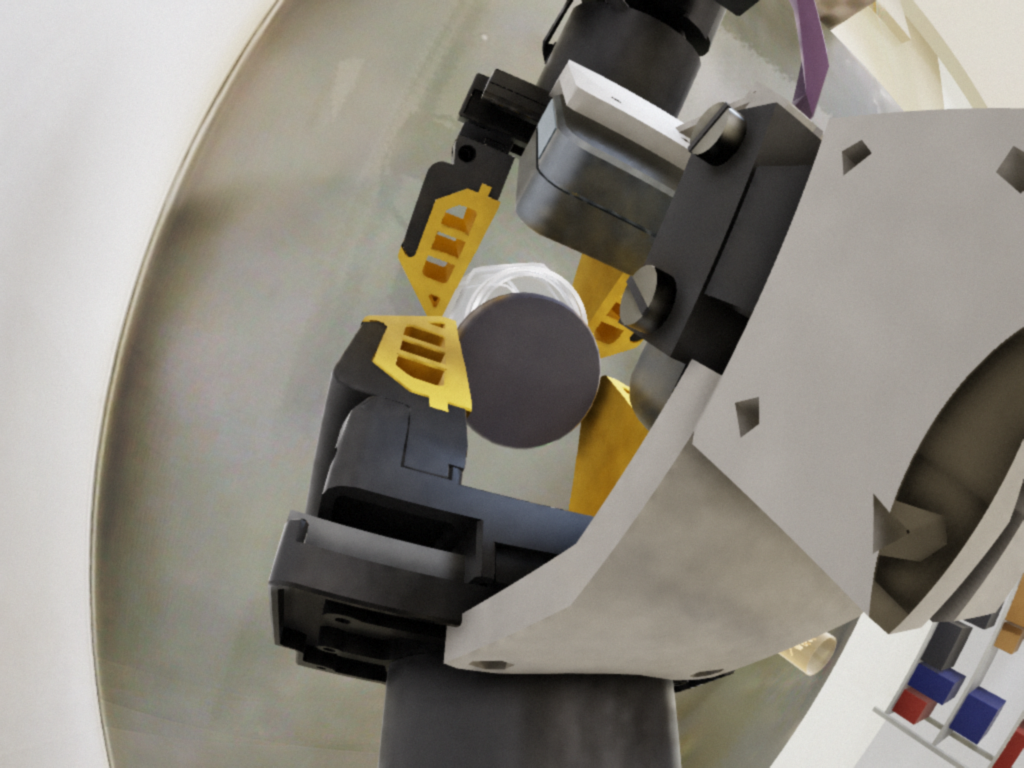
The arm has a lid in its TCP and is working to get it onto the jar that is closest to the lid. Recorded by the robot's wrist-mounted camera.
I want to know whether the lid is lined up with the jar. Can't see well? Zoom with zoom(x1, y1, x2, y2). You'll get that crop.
zoom(290, 170, 610, 490)
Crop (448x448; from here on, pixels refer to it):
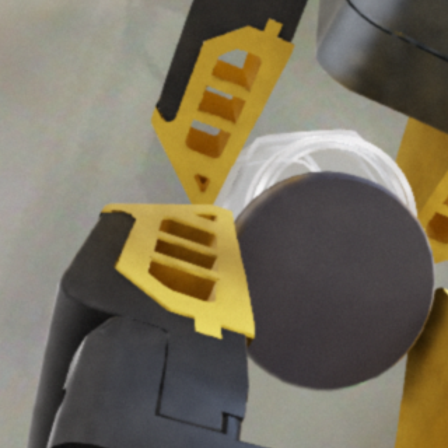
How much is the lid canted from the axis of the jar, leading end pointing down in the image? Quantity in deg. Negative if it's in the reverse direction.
-4.0
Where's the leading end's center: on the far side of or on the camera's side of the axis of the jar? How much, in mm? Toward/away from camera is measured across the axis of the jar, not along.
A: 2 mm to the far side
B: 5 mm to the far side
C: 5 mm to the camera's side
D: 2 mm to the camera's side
C
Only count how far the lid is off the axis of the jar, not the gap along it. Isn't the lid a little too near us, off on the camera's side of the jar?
Yes
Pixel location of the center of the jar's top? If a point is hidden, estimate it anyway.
(337, 221)
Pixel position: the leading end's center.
(324, 279)
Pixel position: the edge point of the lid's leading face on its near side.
(216, 270)
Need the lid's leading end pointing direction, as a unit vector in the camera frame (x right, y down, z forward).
[-0.23, -0.17, 0.96]
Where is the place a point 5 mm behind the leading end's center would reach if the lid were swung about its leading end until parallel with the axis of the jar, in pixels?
(330, 281)
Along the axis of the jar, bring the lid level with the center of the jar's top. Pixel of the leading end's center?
(312, 276)
